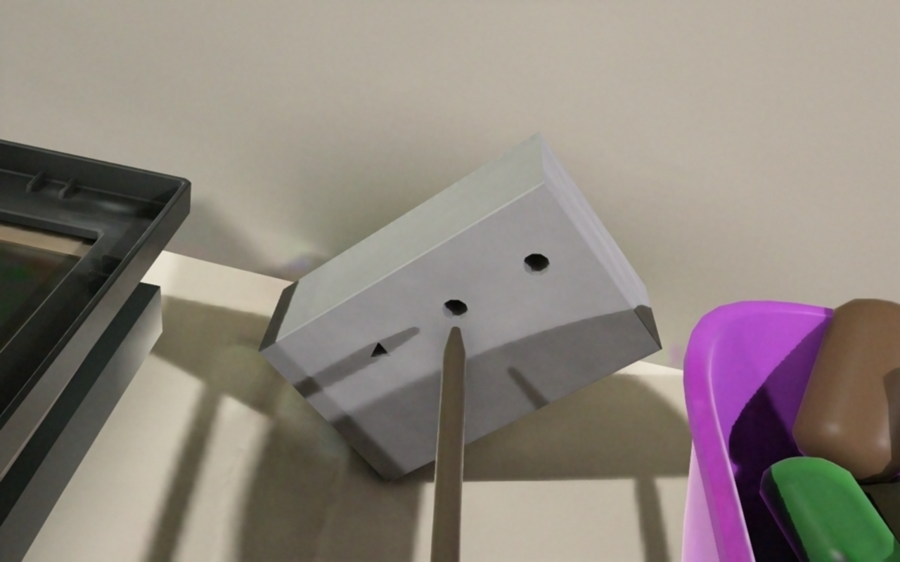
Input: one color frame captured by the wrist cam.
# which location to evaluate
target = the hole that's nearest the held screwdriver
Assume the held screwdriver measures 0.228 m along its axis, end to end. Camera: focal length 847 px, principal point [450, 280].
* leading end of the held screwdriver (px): [455, 330]
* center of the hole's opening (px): [455, 309]
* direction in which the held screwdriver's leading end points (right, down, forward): [0.03, -0.58, 0.82]
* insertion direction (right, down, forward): [0.05, -0.53, 0.85]
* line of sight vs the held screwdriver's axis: 39°
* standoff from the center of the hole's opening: 9.0 mm
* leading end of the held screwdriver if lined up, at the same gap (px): [453, 330]
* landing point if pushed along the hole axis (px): [457, 309]
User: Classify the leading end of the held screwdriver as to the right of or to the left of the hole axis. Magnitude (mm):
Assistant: 0.5 mm right
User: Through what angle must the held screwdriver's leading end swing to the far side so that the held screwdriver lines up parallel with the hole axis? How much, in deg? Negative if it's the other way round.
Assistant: 3
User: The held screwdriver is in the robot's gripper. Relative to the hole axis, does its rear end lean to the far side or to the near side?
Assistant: far side
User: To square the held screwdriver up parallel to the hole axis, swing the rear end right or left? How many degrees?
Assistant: 1° left
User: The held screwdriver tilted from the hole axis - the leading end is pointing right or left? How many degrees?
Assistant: 1° left
